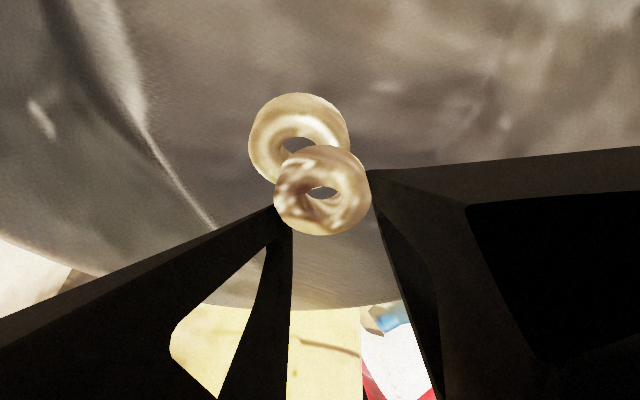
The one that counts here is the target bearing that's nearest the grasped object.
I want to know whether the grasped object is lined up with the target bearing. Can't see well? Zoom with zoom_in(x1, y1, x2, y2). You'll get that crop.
zoom_in(190, 50, 410, 270)
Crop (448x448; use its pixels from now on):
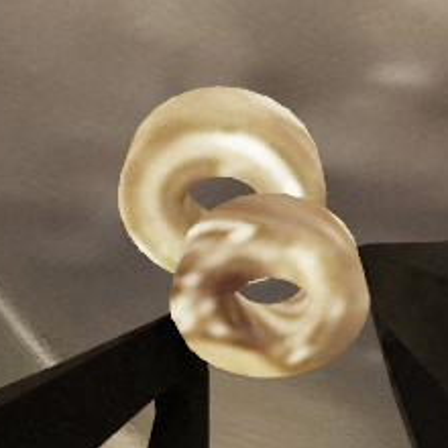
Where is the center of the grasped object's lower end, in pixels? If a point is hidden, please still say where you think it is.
(268, 275)
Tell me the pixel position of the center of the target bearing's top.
(223, 212)
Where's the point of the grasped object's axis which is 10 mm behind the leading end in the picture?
(269, 310)
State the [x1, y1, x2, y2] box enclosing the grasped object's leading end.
[177, 192, 359, 341]
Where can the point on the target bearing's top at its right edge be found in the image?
(326, 214)
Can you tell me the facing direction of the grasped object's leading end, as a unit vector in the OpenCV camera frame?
[-0.02, -0.64, 0.77]
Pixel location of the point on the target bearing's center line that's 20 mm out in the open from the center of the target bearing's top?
(219, 285)
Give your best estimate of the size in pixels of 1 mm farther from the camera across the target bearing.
4.2
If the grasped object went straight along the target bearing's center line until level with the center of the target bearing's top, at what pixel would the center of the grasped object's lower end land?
(266, 235)
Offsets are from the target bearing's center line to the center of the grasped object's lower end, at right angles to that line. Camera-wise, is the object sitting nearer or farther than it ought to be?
farther
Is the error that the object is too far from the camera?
Yes
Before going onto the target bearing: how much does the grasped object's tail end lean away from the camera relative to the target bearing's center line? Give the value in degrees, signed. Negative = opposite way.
-7
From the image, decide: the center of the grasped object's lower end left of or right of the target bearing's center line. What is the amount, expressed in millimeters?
right, 8.6 mm
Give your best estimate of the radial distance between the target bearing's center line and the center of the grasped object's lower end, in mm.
10.2 mm
